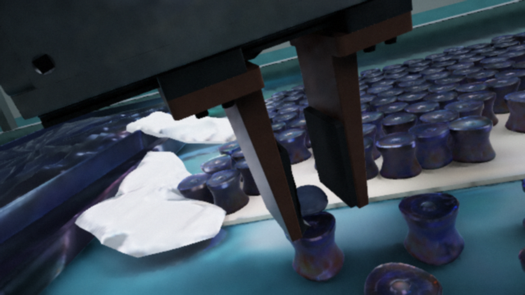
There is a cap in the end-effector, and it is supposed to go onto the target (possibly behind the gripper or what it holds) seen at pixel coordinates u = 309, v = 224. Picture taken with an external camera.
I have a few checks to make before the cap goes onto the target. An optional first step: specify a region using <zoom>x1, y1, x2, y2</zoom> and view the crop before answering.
<zoom>260, 170, 360, 270</zoom>
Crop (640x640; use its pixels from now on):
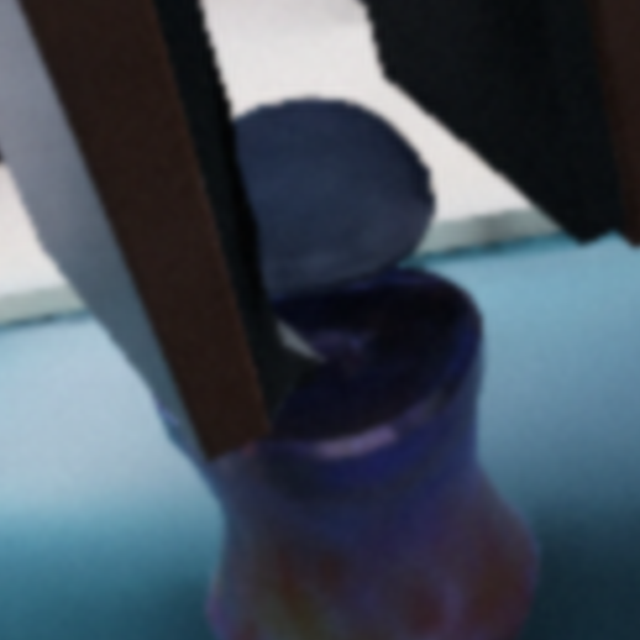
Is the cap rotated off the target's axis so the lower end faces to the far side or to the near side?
far side
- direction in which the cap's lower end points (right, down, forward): [0.22, 0.84, 0.50]
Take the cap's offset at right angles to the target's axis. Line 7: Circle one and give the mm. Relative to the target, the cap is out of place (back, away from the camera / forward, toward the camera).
Back, away from the camera, 3 mm
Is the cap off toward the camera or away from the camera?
away from the camera
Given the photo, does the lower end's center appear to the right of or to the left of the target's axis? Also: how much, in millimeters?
1 mm right
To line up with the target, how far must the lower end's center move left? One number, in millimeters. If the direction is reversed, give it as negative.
+1
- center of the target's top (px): (316, 351)
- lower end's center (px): (289, 204)
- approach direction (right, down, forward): [0.25, 0.92, 0.30]
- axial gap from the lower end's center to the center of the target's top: 10 mm
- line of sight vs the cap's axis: 51°
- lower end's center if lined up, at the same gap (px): (285, 225)
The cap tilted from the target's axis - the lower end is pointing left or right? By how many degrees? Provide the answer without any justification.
1° left
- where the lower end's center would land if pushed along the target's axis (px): (321, 329)
